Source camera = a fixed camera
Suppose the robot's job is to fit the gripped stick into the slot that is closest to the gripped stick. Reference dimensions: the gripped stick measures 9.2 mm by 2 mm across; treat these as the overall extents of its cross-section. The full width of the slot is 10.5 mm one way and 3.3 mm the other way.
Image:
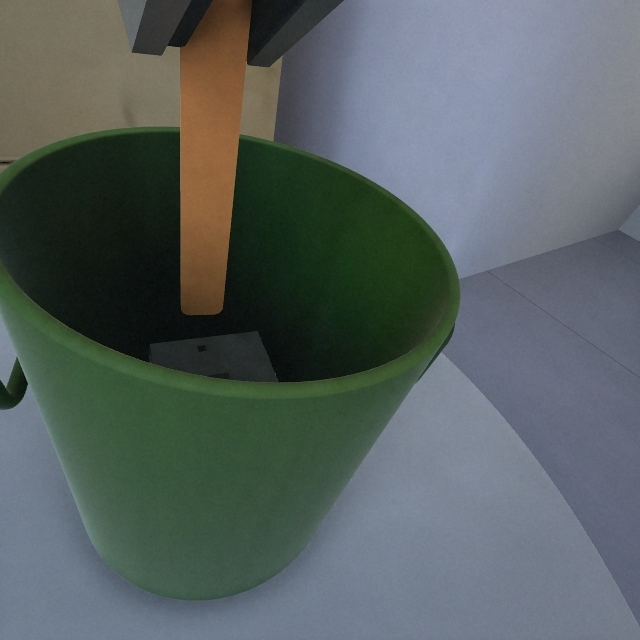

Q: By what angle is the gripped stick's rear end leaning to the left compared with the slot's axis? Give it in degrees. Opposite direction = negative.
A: 0.9
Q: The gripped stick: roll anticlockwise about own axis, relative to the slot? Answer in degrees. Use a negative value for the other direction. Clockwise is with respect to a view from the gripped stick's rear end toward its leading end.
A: -6.5
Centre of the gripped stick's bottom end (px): x=201, y=311
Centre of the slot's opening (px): x=210, y=380
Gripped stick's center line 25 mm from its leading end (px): x=206, y=217
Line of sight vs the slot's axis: 37.8 deg
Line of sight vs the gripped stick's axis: 46.6 deg
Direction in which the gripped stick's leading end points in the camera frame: [-0.23, 0.71, 0.66]
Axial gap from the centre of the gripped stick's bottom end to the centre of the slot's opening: 25 mm
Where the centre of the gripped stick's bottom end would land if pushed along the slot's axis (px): x=197, y=378
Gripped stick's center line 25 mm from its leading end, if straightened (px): x=208, y=217
